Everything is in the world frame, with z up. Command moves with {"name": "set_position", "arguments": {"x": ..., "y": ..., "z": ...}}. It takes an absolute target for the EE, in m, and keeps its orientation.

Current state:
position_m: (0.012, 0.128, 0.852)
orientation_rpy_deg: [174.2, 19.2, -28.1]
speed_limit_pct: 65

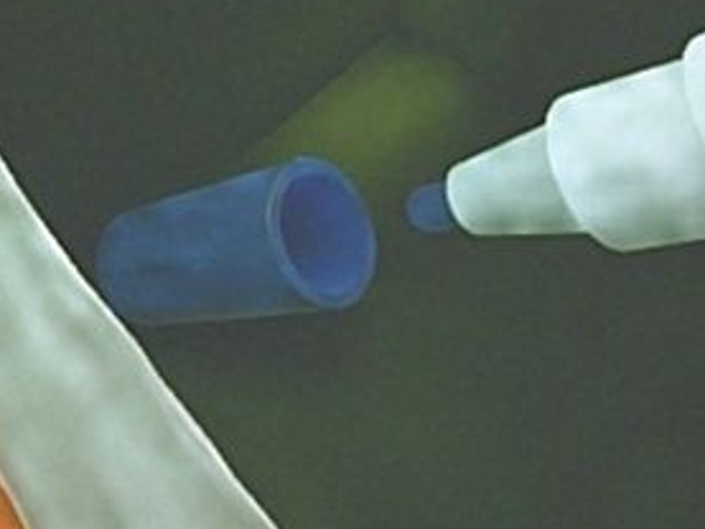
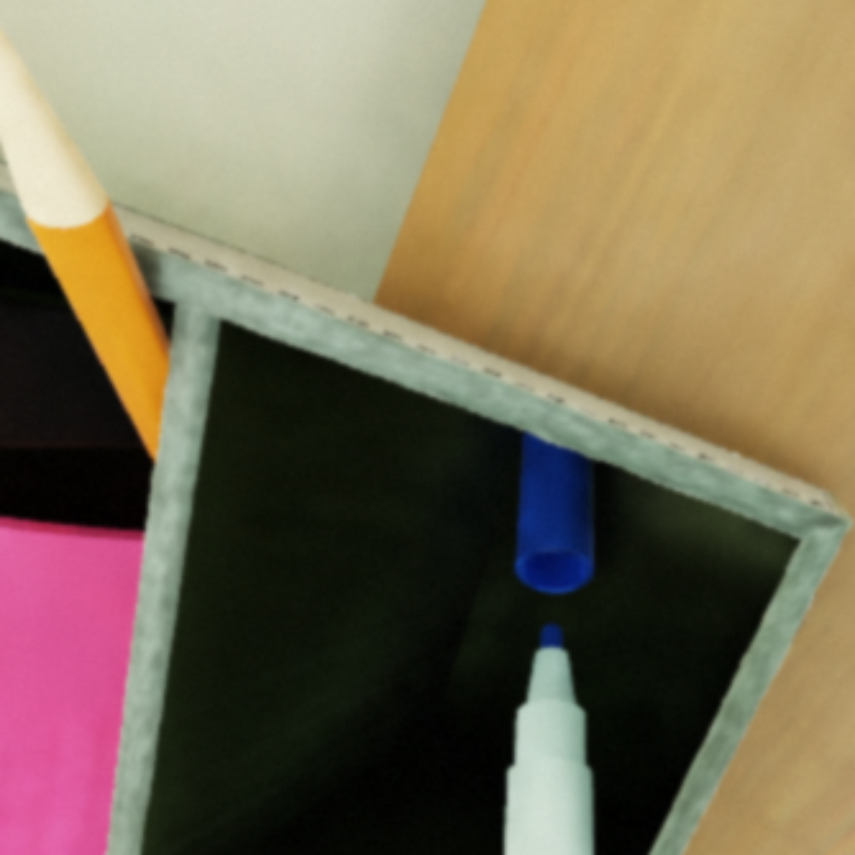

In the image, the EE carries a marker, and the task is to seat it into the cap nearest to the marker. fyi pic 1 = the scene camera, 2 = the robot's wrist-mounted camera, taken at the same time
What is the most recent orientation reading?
[174.2, 19.2, -28.1]

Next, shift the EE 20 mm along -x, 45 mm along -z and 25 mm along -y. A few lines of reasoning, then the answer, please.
Now at (0.012, 0.128, 0.852)
Move by (-0.020, -0.025, -0.045)
x: 0.012 - 0.020 = -0.008
y: 0.128 - 0.025 = 0.103
z: 0.852 - 0.045 = 0.807
So: {"name": "set_position", "arguments": {"x": -0.008, "y": 0.103, "z": 0.807}}
